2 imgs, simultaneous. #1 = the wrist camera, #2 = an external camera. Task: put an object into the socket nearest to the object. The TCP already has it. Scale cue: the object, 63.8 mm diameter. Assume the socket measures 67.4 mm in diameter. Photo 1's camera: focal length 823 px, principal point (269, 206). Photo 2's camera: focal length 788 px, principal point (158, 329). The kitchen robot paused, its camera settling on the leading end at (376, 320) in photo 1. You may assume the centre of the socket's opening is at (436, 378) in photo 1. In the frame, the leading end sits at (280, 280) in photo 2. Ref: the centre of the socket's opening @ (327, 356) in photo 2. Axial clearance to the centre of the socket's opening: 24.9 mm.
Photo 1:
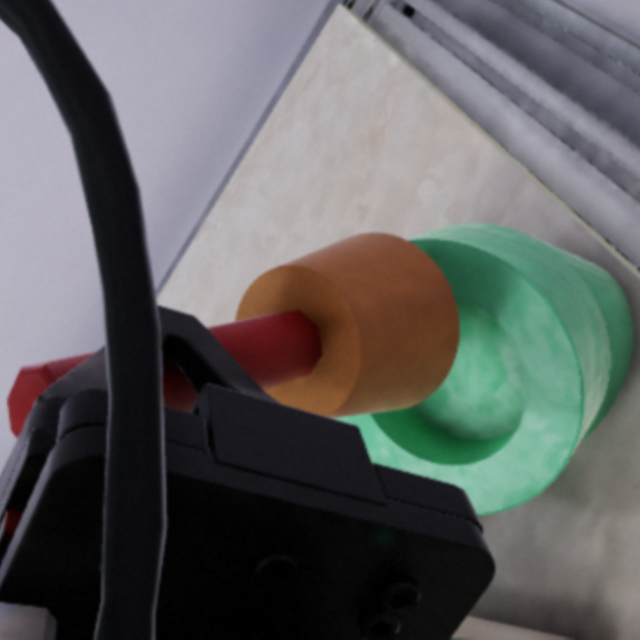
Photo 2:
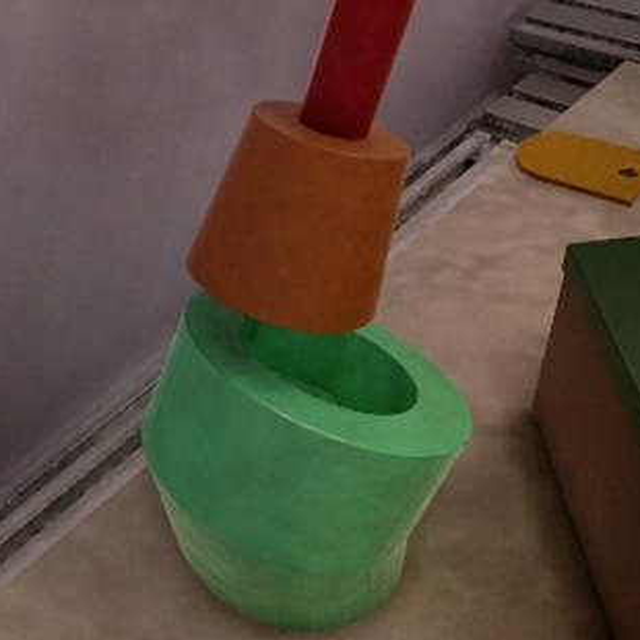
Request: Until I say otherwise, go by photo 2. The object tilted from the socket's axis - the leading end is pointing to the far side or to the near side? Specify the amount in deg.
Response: far side, 5°
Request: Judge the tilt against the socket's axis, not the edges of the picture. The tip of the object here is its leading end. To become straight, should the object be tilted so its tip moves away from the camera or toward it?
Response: It should be tilted so its tip moves toward the camera.
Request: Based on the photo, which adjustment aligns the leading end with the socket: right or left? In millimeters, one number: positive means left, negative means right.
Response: -25.1
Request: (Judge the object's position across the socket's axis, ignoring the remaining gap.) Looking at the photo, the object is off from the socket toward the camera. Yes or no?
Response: Yes
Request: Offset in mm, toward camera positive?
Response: 15.8 mm
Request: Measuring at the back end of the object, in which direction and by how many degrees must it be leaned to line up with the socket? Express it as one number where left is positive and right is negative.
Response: -4°
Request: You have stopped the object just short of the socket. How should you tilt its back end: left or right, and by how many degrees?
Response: Right, 4°
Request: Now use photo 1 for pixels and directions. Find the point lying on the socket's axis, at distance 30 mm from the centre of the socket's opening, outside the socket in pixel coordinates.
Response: (406, 402)
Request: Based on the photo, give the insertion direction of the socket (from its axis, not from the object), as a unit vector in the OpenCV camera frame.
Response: [0.53, -0.10, 0.84]
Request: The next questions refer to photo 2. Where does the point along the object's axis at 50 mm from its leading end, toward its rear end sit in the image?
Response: (329, 134)
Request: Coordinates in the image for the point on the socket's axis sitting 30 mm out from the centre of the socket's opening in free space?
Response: (363, 283)
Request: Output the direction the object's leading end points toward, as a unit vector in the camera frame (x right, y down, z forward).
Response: [-0.21, 0.84, 0.51]
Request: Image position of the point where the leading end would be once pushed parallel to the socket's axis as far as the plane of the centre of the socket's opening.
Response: (253, 343)
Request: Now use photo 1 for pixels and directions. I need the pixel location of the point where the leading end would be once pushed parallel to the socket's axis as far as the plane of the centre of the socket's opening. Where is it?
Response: (403, 306)
